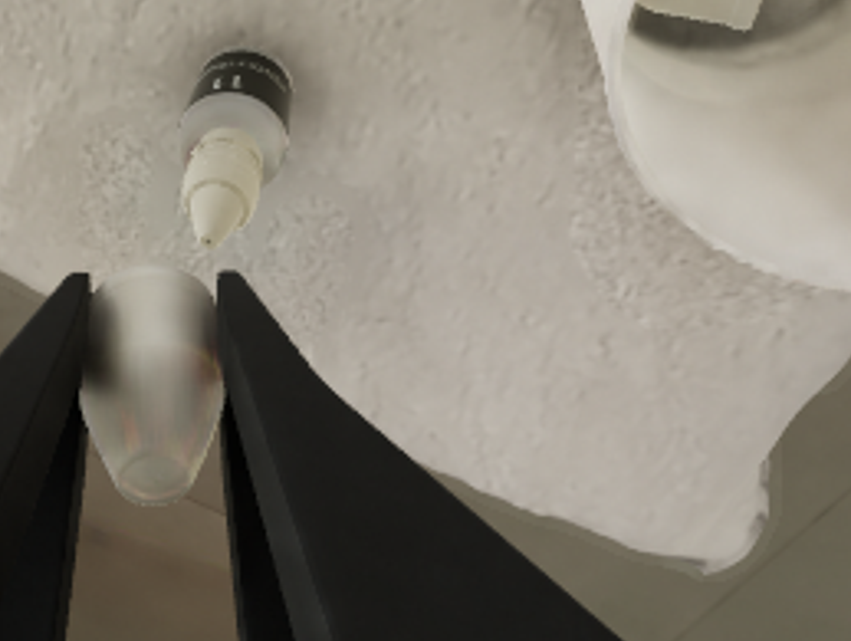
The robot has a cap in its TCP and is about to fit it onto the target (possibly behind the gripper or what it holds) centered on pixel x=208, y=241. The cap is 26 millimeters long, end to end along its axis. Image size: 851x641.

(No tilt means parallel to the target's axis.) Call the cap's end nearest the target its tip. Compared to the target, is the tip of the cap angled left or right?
Left.

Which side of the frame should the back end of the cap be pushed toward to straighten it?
Left

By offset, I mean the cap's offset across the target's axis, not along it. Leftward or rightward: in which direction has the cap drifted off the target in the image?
Leftward

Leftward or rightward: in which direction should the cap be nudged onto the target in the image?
Rightward

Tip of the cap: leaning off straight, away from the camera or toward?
Away

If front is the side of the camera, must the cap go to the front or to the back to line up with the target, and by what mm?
To the front, 4 mm.

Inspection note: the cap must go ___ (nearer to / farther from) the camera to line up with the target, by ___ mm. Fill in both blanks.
Nearer to, 4 mm
